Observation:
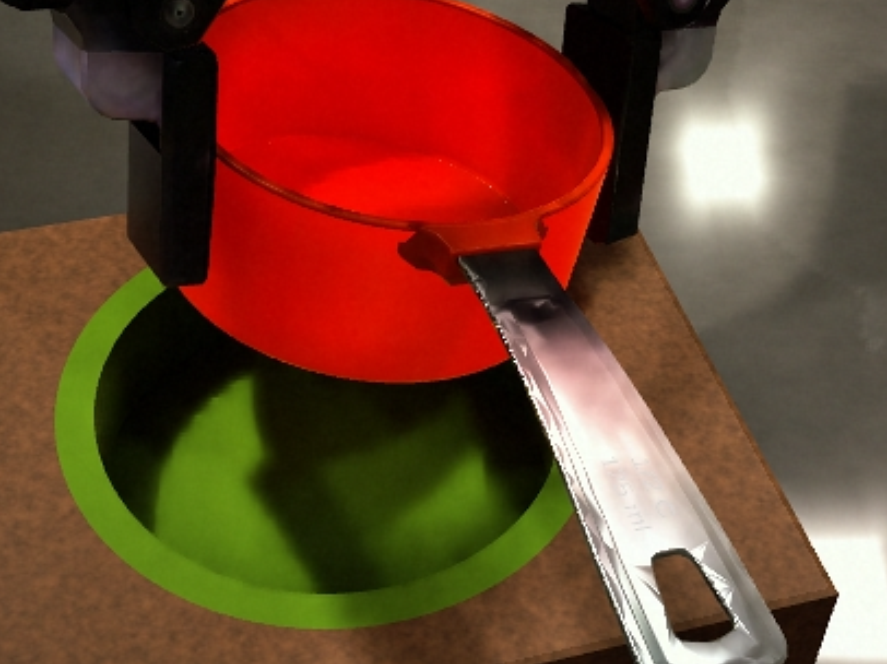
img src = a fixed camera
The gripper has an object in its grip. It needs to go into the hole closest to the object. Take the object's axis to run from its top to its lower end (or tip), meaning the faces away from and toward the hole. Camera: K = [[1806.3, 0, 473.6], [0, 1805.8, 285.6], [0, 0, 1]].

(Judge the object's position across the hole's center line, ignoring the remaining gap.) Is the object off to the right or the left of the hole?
It's off to the right.
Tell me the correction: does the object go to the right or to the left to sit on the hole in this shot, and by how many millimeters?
To the left, 5.1 millimeters
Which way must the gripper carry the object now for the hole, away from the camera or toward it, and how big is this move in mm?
Toward the camera, 28.6 mm.
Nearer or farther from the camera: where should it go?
nearer
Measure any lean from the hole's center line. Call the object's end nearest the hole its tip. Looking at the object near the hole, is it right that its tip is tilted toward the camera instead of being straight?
Yes
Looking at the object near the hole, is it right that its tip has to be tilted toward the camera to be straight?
No
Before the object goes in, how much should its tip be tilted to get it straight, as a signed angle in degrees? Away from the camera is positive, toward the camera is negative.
+7°
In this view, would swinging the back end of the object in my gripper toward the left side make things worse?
No
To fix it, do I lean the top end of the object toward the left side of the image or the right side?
Left side
